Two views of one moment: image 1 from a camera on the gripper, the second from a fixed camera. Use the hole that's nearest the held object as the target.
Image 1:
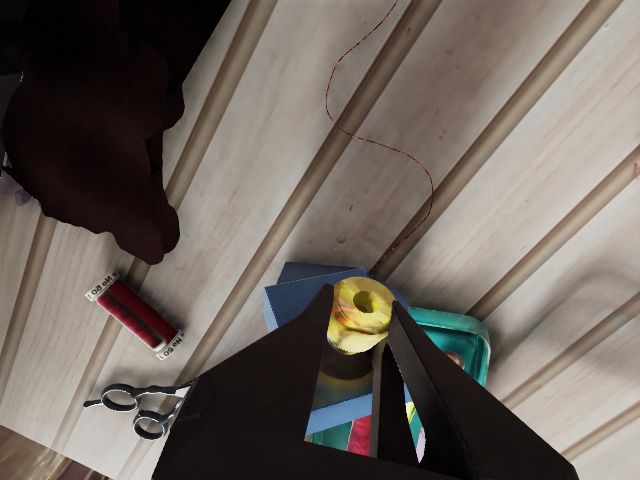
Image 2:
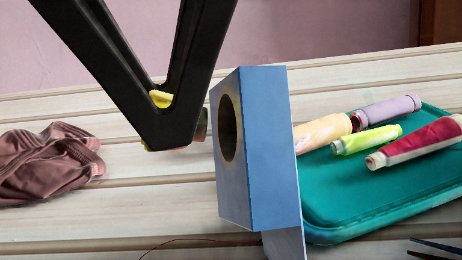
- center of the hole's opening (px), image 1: (343, 347)
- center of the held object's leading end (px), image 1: (345, 337)
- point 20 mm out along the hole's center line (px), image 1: (352, 312)
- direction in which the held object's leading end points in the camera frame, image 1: [-0.25, 0.67, 0.70]
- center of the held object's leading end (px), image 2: (205, 125)
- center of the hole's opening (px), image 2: (226, 128)
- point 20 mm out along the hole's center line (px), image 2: (175, 131)
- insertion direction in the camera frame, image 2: [0.96, -0.06, 0.28]
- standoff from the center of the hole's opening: 8.5 mm
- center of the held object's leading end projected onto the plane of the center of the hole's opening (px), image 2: (227, 123)
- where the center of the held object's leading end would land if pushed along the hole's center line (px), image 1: (342, 351)
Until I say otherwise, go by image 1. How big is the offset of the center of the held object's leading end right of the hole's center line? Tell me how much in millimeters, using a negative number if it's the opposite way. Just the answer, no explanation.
-0.3
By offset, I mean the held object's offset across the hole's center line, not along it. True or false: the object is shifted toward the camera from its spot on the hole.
True
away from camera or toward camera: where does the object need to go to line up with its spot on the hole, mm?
away from camera, 2.2 mm
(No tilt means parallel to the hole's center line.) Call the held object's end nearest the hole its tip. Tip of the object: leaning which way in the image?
Left
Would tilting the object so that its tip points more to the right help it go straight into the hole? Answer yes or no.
yes
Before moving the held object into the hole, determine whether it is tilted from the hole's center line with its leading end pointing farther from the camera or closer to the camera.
farther
